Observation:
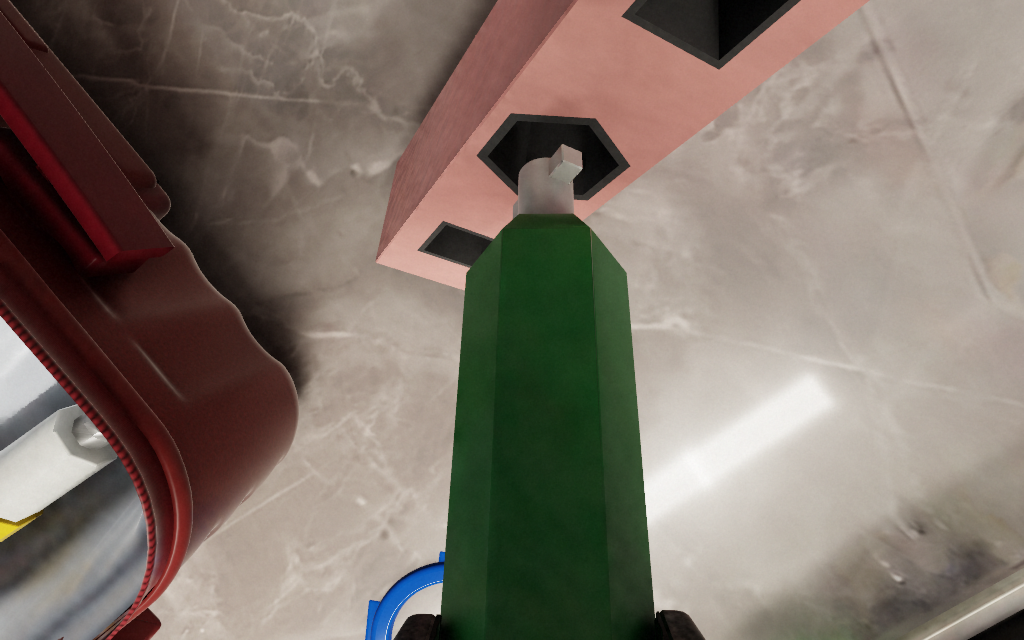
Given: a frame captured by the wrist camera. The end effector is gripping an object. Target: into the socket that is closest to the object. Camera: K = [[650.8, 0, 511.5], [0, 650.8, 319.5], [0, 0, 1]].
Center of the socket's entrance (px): (552, 160)
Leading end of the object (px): (545, 176)
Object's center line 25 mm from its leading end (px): (545, 267)
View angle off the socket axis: 54°
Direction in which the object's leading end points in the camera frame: [0.02, -0.85, 0.52]
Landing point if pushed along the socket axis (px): (550, 132)
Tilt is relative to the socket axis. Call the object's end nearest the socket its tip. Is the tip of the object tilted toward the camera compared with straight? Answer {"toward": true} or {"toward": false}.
{"toward": false}
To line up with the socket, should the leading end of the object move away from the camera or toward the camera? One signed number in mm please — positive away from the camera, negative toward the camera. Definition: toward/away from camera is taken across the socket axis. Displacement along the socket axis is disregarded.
10.5
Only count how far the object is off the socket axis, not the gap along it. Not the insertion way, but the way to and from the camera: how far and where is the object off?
10.5 mm too close to the camera
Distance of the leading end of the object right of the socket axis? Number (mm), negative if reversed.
-1.2
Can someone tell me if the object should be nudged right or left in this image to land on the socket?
It should be nudged right.
